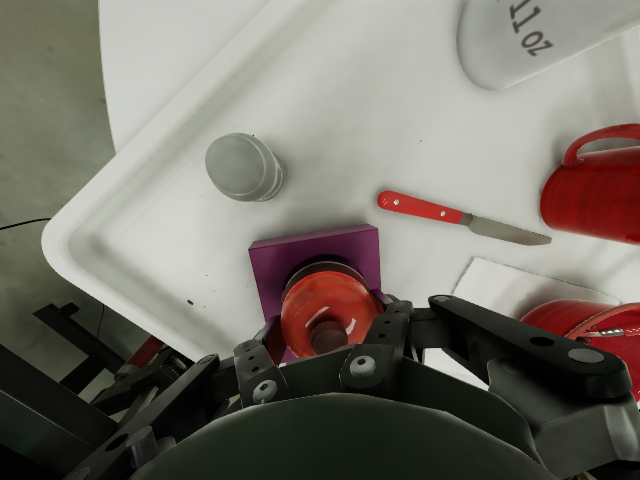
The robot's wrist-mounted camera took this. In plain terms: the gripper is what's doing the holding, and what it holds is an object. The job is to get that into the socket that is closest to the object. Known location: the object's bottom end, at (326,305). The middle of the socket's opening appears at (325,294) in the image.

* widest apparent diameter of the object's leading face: 90 px
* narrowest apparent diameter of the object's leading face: 85 px
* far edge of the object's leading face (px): (338,345)
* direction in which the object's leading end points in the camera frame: [-0.01, -0.12, 0.99]
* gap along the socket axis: 15.9 mm
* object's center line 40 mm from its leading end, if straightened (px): (338,342)
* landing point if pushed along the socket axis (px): (323,294)
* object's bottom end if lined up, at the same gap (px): (328,304)
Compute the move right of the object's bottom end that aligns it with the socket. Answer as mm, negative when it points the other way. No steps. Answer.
1.0
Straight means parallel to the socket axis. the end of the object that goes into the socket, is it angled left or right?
right
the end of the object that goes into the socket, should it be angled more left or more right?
left
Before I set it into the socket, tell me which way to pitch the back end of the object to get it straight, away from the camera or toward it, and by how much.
Away from the camera by 9°
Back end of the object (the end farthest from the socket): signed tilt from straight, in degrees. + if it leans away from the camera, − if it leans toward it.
-9°
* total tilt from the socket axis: 11°
